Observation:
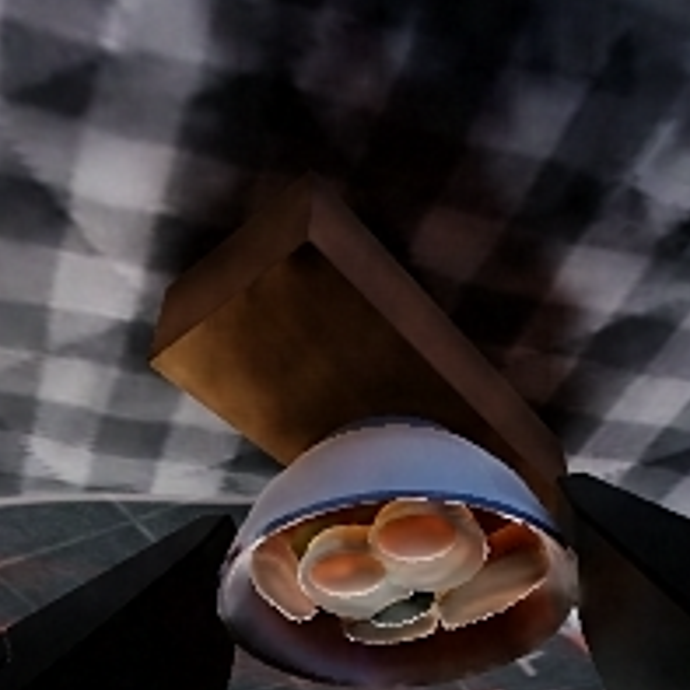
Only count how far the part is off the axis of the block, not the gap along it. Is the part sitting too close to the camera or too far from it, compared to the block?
Too far

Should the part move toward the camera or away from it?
toward
